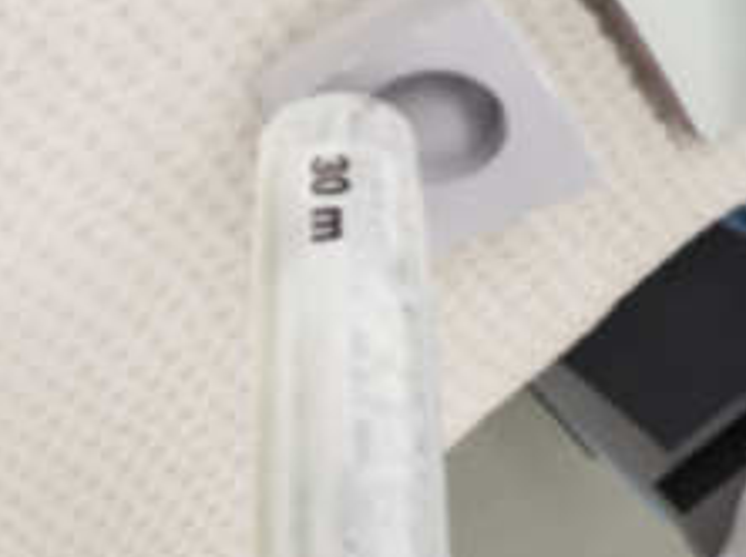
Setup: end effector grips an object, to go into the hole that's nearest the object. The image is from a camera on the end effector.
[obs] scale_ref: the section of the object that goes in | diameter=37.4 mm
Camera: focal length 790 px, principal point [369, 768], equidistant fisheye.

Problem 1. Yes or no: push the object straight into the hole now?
No. Tilt the object's back end 2 deg right and 12 deg toward the camera, pivoting on its leading end. Shift the object 23.7 mm right and 6.2 mm away from the camera. Then slide it straight in.
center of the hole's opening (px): [432, 130]
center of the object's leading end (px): [337, 141]
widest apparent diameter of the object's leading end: 154 px
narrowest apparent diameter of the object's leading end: 97 px
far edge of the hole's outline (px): [436, 184]
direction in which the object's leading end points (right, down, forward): [-0.03, -1.00, -0.02]
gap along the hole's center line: 10.5 mm
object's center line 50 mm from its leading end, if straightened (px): [343, 269]
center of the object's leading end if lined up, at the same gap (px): [437, 151]
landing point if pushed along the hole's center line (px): [335, 121]
